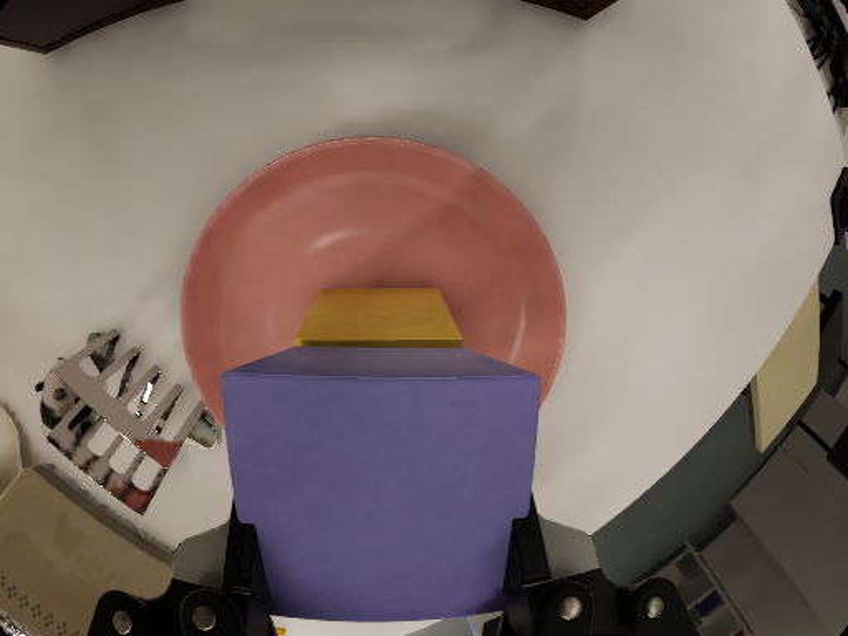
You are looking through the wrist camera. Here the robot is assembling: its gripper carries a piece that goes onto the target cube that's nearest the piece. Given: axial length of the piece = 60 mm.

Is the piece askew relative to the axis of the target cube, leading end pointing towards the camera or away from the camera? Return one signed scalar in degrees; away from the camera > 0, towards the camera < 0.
21

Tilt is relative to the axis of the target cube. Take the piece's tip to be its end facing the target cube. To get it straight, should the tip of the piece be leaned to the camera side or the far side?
Lean it 21° to the camera side.

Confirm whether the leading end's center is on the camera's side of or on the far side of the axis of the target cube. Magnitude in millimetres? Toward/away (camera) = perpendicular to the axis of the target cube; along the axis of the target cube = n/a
0.8 mm to the camera's side

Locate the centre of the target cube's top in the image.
(379, 411)

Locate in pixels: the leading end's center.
(380, 431)

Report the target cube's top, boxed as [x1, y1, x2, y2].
[292, 338, 464, 467]

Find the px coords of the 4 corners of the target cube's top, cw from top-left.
(292, 339), (464, 338), (451, 465), (312, 467)

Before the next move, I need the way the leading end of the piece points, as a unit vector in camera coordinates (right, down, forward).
[-0.12, 0.00, 0.99]

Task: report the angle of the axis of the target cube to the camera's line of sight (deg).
36

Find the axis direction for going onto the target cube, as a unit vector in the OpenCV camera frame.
[-0.11, -0.36, 0.93]

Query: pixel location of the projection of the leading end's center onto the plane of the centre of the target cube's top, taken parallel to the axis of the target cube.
(380, 410)

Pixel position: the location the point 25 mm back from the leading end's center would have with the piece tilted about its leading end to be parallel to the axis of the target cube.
(382, 484)

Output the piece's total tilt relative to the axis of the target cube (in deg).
21
